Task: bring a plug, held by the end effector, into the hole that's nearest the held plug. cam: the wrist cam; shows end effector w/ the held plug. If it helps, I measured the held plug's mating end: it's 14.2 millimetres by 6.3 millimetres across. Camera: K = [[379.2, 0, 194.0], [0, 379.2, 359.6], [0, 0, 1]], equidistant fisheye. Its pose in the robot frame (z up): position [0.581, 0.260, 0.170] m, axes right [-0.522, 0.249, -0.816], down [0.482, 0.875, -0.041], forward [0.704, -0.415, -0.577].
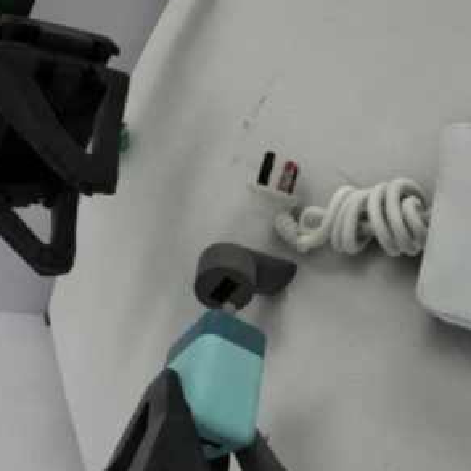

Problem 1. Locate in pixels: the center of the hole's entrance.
(223,290)

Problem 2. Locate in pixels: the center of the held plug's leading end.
(222,311)

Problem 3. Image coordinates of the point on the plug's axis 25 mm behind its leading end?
(211,360)

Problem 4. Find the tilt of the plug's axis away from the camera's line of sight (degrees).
51

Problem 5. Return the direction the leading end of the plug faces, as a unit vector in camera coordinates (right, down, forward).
[0.20, -0.83, 0.52]

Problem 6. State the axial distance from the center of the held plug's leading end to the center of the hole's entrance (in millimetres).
25

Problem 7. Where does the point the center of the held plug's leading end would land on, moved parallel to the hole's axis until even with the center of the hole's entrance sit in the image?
(225,275)

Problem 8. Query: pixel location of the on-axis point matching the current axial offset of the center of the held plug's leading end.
(220,327)

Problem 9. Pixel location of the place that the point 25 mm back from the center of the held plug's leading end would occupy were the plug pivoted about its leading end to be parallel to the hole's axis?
(217,356)

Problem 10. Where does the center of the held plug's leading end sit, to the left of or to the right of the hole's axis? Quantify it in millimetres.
0 mm

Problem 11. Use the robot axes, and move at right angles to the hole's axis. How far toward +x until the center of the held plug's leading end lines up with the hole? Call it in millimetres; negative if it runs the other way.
8

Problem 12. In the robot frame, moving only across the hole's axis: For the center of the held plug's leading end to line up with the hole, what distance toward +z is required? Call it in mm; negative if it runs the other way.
-4

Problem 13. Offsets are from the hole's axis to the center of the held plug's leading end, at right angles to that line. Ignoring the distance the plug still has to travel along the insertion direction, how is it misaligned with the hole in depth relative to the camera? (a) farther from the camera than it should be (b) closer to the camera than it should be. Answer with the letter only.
b

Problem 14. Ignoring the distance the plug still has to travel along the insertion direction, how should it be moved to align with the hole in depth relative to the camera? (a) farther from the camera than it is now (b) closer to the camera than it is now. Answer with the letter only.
a

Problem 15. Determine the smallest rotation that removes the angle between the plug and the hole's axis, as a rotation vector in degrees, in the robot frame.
[-1, -3, 7]

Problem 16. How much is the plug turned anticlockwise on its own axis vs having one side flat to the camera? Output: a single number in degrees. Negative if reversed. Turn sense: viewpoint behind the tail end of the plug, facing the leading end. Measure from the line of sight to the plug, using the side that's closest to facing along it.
-24

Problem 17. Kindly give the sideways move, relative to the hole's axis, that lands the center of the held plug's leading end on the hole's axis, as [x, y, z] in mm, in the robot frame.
[8.5, 2.0, -4.4]

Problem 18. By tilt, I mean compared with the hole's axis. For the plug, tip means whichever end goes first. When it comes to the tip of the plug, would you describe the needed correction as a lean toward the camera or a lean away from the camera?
Away

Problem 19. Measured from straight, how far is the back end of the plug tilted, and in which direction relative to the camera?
6°, away from the camera

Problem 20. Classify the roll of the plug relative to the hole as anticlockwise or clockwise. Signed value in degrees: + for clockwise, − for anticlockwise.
-2

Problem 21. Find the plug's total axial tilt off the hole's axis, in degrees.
8
